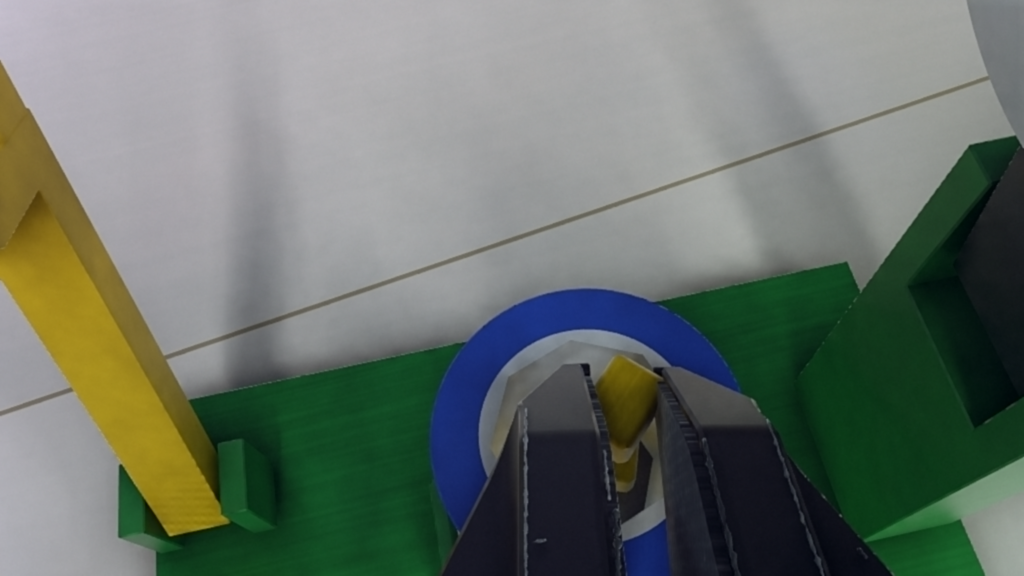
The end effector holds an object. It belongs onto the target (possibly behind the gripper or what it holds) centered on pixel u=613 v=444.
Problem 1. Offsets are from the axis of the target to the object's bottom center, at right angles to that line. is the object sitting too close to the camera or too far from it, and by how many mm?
too close to the camera, 2 mm
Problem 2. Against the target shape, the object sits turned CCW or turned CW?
CW
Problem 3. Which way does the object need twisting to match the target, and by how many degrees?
Counterclockwise, 25.1°
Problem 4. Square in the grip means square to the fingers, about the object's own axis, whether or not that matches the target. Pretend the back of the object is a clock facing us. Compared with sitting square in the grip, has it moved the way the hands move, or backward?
It has moved the way the hands move, 34.1°.
